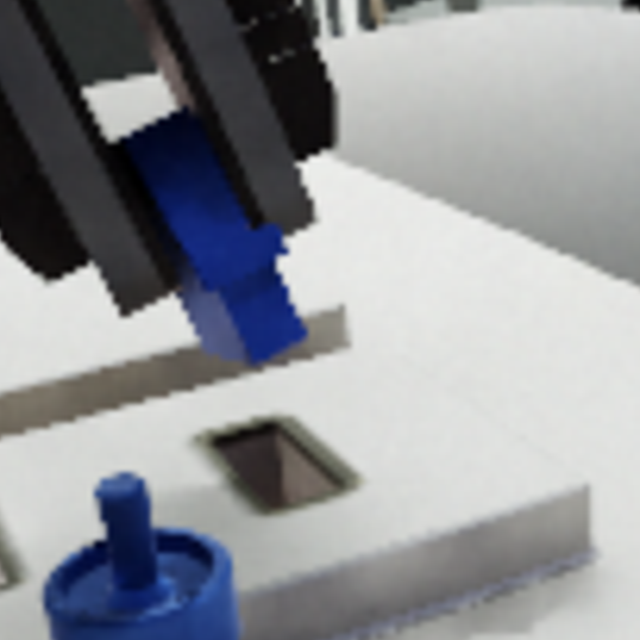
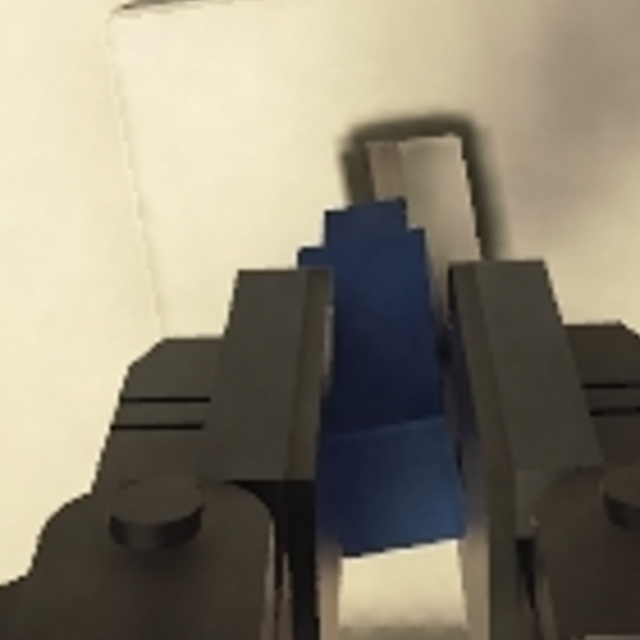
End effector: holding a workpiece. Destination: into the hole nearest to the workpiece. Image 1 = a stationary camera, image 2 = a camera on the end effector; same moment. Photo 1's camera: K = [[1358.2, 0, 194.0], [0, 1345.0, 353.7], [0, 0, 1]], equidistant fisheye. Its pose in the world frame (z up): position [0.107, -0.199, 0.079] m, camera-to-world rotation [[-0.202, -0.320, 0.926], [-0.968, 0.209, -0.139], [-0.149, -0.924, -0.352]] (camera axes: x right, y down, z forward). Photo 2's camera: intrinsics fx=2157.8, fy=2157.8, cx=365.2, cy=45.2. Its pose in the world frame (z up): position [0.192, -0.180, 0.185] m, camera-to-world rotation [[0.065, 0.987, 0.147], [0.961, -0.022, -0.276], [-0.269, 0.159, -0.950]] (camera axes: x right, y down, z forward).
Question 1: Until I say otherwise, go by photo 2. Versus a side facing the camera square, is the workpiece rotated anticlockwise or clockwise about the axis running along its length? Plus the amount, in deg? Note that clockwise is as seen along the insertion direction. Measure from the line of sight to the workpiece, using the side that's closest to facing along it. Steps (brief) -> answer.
Across its leading end, its midline runs from (349, 312) to (429, 296)
Square to the camera, that would run from (348, 305) to (430, 303)
So it's rolled about 11° anticlockwise
Answer: 11° anticlockwise
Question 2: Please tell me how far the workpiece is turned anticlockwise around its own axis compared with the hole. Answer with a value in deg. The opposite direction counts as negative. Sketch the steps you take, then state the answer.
Across its leading end, its midline runs from (349, 312) to (429, 296)
Matched to the hole, that would run from (349, 311) to (429, 297)
So it's rolled about 2° anticlockwise
Answer: +2
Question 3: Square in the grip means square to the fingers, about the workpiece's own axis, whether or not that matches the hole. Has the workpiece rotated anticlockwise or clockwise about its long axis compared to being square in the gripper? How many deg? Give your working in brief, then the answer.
Across its leading end, its midline runs from (349, 312) to (429, 296)
Square in the fingers, that would run from (348, 305) to (430, 303)
So it's rolled about 11° anticlockwise
Answer: 11° anticlockwise
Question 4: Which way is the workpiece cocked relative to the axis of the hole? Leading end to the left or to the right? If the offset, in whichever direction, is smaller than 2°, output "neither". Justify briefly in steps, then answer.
Leading end at (389, 304)
20 mm back along its center line: (393, 439)
If it were straight, that would be at (314, 383)
The difference has a component of 75.1 px to the right
At about 14.07 px/mm, that's 75.1 / 14.07 = 5.3 mm
Its tail end leans asin(5.3 / 20) = 15° that way, so its leading end points to the left
Answer: Left
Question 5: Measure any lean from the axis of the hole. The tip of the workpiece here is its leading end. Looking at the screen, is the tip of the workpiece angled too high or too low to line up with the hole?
Too high
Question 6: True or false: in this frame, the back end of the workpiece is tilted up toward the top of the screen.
False
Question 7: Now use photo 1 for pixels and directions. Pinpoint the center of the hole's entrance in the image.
(272, 461)
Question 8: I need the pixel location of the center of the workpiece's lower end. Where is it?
(255, 346)
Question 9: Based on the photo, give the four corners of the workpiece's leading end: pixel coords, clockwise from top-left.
(206, 354), (256, 328), (310, 336), (254, 366)
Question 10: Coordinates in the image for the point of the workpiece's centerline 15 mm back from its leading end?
(193, 217)
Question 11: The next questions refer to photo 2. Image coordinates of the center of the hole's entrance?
(430, 257)
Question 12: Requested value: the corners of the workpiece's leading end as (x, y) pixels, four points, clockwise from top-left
(322, 211), (404, 193), (454, 394), (375, 410)
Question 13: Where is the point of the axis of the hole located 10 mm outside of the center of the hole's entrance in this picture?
(400, 288)
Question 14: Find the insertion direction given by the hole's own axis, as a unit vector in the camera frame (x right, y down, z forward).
[0.27, -0.16, 0.95]
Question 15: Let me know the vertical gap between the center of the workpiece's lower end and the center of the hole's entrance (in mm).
13.3
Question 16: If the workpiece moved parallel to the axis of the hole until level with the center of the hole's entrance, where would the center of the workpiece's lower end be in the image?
(430, 260)
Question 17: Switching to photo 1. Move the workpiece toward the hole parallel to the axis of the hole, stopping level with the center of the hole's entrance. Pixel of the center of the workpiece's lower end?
(271, 459)
